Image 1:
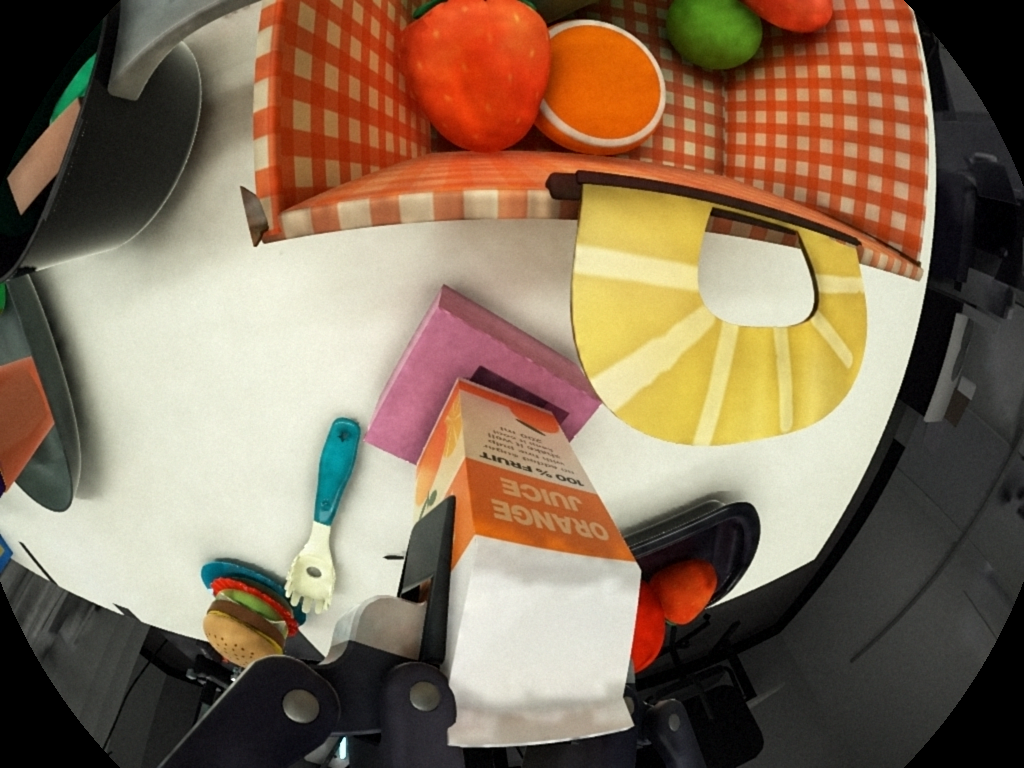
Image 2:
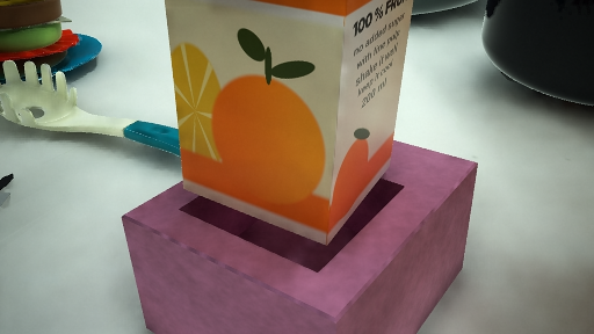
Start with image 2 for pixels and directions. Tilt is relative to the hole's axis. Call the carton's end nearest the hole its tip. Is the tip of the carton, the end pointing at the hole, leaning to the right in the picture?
No

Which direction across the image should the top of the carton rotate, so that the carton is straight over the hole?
Left

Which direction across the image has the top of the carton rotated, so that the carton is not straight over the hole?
Right

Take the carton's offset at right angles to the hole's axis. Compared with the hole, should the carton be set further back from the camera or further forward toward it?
Further forward

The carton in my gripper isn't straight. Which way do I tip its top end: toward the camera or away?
Away from the camera.

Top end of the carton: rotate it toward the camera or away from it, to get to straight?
Away

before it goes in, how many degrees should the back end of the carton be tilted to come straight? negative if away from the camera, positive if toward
-3°

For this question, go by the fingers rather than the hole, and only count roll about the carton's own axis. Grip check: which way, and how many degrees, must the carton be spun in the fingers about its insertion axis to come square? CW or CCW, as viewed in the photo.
CW 9°

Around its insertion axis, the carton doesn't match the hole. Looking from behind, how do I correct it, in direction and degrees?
Clockwise by 7°

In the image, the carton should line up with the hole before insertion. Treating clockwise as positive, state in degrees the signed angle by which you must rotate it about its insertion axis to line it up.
+7°
